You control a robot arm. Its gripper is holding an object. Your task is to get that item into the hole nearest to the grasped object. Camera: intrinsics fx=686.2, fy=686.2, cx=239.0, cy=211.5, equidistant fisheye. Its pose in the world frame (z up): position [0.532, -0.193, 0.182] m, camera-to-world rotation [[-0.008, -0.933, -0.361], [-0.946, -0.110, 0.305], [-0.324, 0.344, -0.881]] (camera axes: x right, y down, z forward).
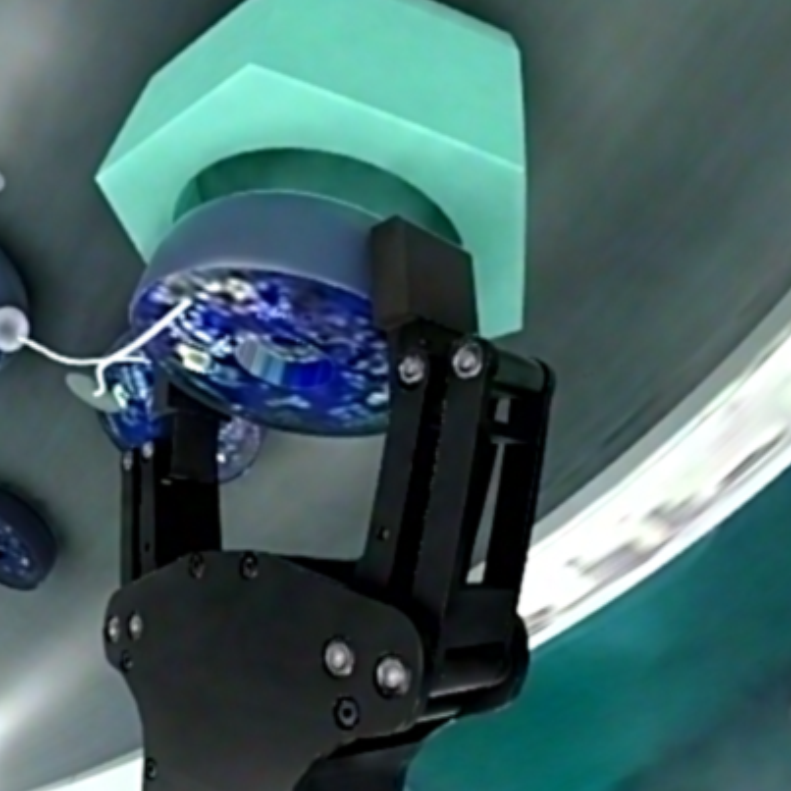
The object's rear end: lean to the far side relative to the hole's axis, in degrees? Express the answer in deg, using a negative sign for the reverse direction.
-0.7
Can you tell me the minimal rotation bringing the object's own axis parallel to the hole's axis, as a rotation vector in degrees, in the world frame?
[0, -1, 0]
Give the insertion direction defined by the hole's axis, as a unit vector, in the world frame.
[0.46, 0.02, -0.89]
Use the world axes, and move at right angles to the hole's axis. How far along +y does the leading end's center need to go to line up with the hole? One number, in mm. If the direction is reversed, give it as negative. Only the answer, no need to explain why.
-0.7
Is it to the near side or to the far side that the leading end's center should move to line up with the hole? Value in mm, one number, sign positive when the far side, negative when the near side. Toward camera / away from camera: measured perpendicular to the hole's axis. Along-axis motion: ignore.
0.0
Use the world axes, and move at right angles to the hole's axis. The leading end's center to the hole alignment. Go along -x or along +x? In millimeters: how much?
-x, 0.2 mm
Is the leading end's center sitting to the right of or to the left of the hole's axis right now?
left
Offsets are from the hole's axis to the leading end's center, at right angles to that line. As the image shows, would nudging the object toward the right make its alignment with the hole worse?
No
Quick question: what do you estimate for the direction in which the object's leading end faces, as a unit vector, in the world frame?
[0.45, 0.02, -0.89]
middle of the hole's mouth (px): (315, 259)
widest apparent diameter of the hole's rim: 299 px
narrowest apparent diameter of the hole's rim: 183 px
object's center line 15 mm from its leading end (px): (289, 345)
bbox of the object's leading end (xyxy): [170, 185, 446, 361]
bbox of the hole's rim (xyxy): [172, 147, 467, 339]
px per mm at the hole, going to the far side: 2.7
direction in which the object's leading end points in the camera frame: [0.27, -0.73, 0.63]
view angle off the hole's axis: 53.4°
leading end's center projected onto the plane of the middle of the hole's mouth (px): (312, 258)
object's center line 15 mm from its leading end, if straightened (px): (289, 345)
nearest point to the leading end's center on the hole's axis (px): (308, 287)
